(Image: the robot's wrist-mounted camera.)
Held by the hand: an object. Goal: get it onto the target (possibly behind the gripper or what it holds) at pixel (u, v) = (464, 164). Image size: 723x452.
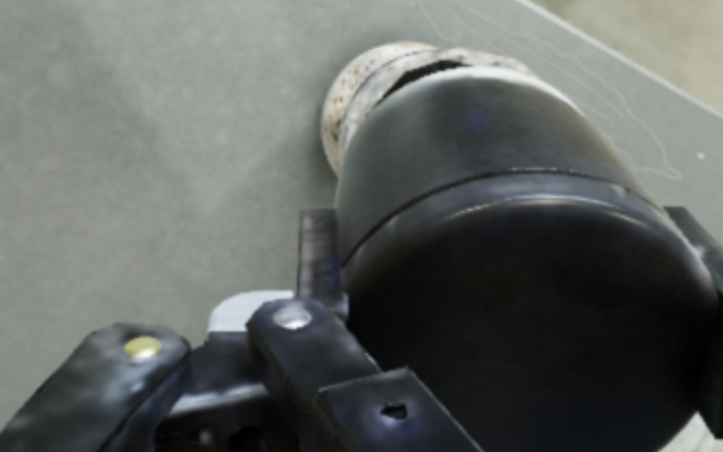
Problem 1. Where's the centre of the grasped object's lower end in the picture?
(468, 181)
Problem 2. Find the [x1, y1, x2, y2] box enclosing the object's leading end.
[338, 64, 598, 285]
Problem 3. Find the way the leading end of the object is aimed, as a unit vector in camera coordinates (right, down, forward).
[-0.02, -0.45, 0.89]
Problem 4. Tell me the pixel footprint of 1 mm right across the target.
4.7
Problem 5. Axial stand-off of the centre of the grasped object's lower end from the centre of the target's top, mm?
Can't tell exactly when looking along the axis: roughly 3 to 24 mm. A look from the side would help.
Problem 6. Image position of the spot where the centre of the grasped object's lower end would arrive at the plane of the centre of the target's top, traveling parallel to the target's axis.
(456, 173)
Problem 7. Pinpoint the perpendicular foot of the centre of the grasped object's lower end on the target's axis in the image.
(476, 173)
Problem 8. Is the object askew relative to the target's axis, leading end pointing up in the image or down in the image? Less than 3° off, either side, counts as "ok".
Up
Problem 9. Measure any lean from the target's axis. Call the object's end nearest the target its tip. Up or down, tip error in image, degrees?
Up 26°
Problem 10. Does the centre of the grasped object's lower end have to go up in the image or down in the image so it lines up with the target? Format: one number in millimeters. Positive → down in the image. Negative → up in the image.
-1.7
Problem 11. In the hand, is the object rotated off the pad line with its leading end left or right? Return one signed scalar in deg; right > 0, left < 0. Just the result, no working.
0
